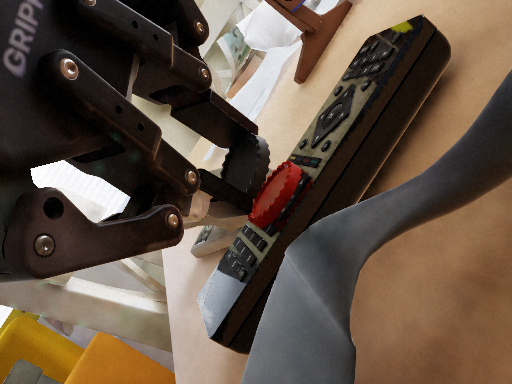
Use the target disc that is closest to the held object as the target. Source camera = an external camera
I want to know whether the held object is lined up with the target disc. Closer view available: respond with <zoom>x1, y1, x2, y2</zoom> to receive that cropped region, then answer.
<zoom>190, 120, 330, 260</zoom>
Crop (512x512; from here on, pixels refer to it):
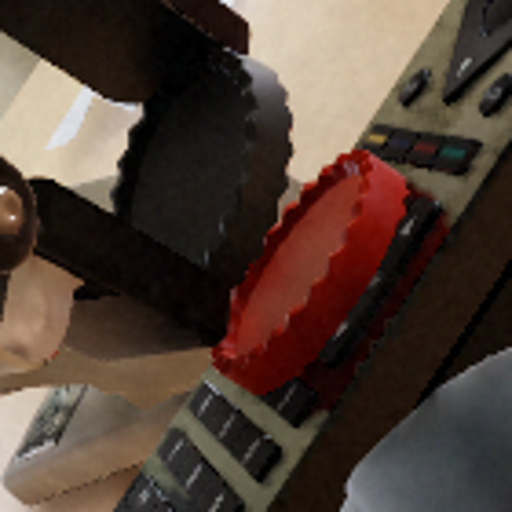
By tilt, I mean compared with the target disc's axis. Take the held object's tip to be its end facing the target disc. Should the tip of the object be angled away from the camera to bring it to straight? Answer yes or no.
no
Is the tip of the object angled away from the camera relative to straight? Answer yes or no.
yes
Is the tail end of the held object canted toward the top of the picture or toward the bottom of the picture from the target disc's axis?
down
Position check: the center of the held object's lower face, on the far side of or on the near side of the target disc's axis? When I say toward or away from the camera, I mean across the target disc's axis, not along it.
far side
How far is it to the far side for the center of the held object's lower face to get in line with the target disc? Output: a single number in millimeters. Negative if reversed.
-3
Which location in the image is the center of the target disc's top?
(286, 257)
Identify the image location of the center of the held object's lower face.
(218, 188)
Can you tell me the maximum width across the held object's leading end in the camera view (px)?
267
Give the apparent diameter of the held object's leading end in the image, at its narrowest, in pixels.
130
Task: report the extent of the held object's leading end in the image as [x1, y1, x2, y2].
[147, 61, 297, 317]
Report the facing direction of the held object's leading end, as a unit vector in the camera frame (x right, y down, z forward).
[0.82, 0.26, 0.51]
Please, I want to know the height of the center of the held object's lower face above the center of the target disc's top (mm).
11
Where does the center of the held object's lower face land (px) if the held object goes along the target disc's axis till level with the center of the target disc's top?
(292, 238)
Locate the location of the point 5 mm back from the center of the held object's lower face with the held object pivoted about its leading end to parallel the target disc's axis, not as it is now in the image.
(185, 166)
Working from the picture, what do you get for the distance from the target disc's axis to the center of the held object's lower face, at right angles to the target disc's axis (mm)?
4
